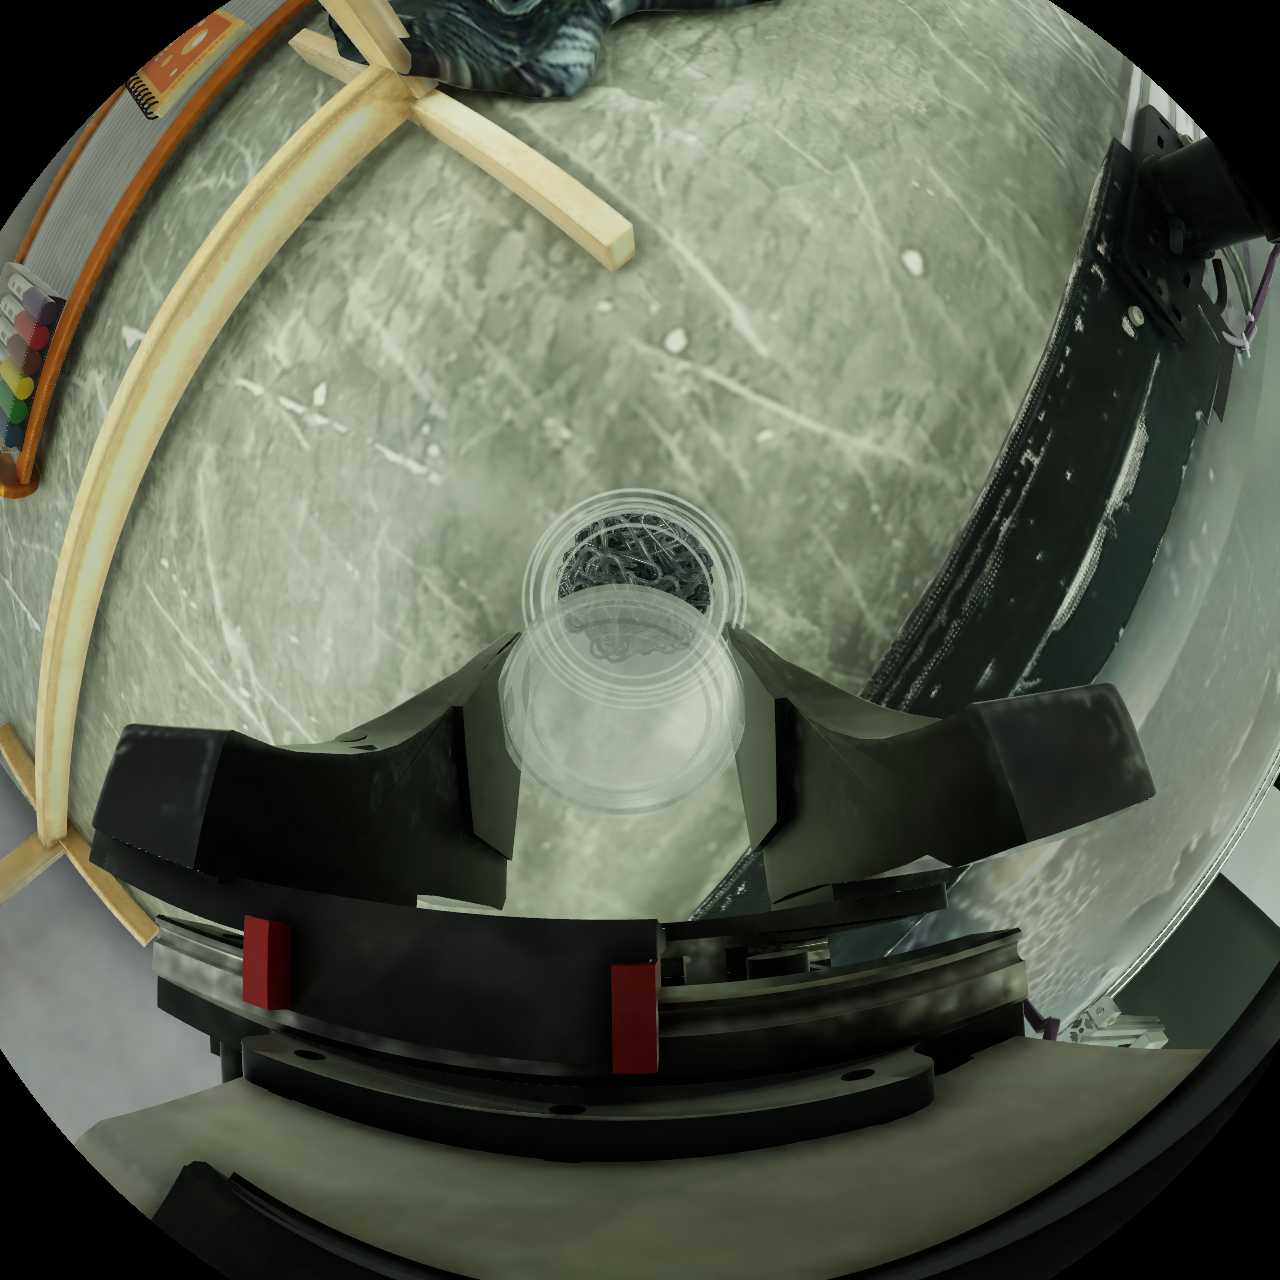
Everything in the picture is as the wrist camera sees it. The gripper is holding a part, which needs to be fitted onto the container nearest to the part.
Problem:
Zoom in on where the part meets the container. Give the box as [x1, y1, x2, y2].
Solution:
[270, 450, 800, 980]
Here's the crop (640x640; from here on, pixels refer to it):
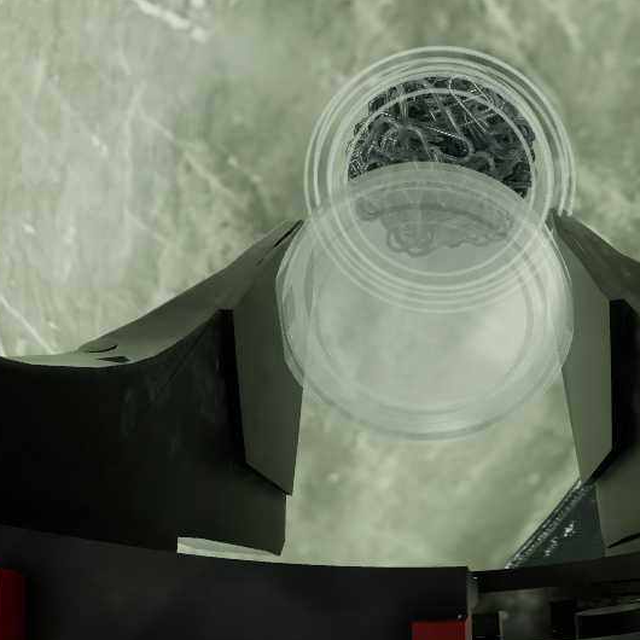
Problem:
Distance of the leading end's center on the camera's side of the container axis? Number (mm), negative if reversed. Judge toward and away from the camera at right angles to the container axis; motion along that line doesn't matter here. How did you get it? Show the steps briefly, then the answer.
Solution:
Leading end at [424, 299], container at [439, 186]
Gap along the axis ≈ 10.8 mm
Pushed straight on, it lands at [427, 281]
Its miss has a component of 95.9 px away from the camera
Scale that way ≈ 4.39 px/mm
Offset = 95.9 / 4.39 = 21.8 mm
Answer: -21.8
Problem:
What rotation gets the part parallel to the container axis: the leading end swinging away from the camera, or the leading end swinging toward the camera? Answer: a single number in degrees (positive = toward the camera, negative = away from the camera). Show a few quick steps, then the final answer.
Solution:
If it were straight, the part would be seen about 22° from end-on
It's seen about 26° from end-on
Its rear end leans 26 - 22 = 4° away from the camera, so its leading end points toward the camera
Answer: -4
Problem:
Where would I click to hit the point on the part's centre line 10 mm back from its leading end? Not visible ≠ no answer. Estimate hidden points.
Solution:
[423, 321]
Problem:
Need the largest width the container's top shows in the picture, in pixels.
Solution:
226 px
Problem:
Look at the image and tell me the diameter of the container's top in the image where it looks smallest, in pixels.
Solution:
218 px
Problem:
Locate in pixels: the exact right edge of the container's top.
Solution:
[551, 200]
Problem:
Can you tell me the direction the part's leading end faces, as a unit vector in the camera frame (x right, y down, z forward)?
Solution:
[0.00, -0.33, 0.94]
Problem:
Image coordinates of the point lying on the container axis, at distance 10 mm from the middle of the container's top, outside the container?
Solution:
[437, 196]
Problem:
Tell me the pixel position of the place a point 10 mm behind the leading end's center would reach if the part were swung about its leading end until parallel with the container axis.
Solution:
[422, 319]
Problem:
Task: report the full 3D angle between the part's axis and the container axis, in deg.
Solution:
3°
